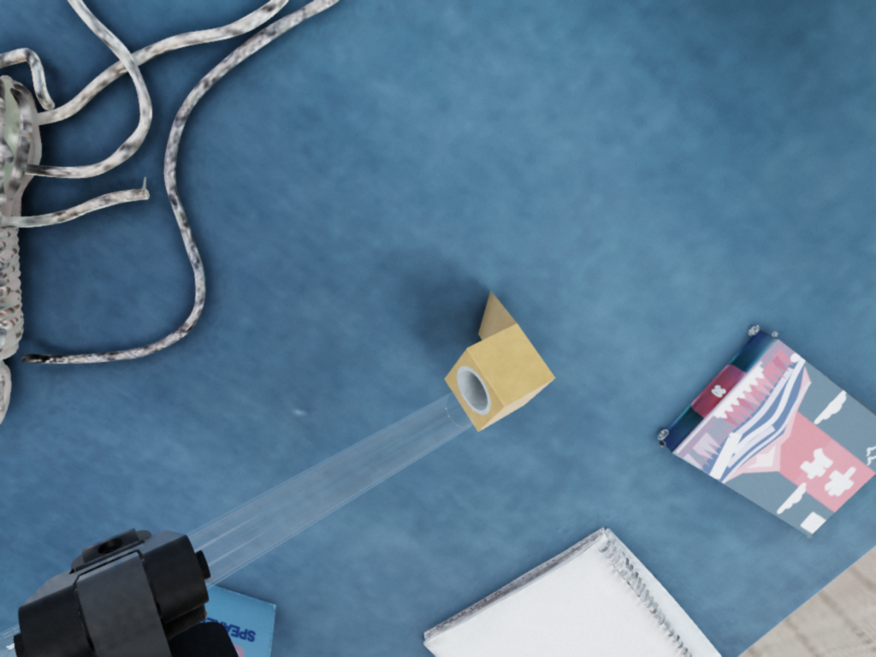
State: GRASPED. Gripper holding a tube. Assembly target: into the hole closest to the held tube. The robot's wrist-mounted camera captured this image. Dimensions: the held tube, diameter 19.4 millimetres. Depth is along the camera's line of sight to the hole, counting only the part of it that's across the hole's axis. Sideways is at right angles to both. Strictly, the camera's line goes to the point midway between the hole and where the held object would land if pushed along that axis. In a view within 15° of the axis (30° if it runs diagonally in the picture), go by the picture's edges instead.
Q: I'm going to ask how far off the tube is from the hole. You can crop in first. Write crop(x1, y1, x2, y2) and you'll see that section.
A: crop(340, 310, 560, 530)
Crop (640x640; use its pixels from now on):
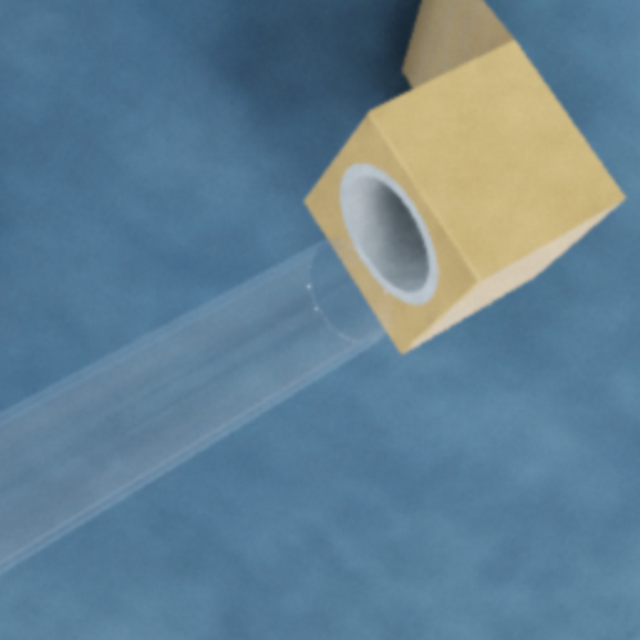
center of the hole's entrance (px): [387, 234]
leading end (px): [349, 291]
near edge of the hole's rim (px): [414, 218]
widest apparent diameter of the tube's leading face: 115 px
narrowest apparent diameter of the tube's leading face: 73 px
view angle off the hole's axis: 61.7°
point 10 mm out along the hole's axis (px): [339, 260]
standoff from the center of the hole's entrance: 4.7 mm
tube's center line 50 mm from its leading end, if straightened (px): [96, 431]
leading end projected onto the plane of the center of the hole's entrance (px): [370, 279]

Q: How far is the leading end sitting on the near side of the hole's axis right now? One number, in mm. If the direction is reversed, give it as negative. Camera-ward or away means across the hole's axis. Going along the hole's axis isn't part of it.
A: -13.1

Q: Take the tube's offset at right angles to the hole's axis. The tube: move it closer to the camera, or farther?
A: Closer

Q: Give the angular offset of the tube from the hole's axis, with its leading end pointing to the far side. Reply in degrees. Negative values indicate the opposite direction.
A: +13.8

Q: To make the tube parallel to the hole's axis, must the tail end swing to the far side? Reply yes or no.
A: yes
